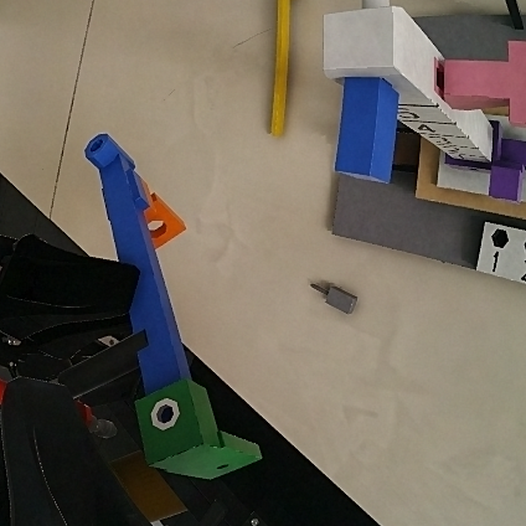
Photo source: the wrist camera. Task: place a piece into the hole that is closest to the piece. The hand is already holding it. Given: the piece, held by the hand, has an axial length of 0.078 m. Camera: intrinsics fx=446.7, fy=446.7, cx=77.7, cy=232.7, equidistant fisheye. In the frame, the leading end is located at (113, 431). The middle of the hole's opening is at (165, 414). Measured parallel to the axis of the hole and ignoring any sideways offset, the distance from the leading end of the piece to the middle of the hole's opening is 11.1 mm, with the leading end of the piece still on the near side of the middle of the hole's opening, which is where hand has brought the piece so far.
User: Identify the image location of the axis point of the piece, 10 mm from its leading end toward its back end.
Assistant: (95, 425)

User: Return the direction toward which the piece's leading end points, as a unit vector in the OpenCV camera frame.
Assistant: [0.65, 0.50, 0.57]

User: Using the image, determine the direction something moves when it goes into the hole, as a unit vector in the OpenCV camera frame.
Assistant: [0.65, 0.50, 0.58]

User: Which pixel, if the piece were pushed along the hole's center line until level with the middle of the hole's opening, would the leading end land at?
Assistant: (131, 437)

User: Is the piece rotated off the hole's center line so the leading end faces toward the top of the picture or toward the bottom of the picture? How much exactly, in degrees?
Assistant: 0.2 degrees up

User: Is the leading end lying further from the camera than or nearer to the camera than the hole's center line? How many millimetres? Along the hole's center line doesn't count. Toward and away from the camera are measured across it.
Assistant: 10 mm further
